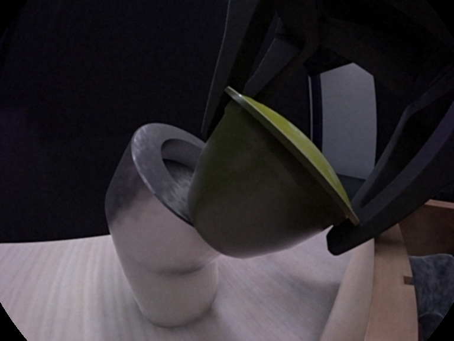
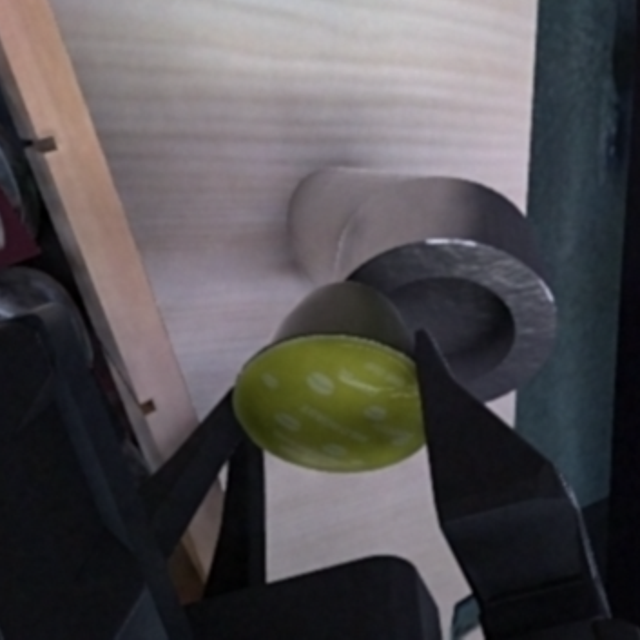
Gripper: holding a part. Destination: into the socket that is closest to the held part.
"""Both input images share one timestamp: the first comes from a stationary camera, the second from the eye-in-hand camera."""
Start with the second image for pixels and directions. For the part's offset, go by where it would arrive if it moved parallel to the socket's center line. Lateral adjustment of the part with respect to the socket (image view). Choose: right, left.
Right
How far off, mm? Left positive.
28.8 mm
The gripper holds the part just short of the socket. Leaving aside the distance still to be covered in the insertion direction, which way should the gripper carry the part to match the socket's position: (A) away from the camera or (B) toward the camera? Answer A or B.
A
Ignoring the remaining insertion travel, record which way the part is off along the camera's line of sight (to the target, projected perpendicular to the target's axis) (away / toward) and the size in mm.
Toward, 6.3 mm
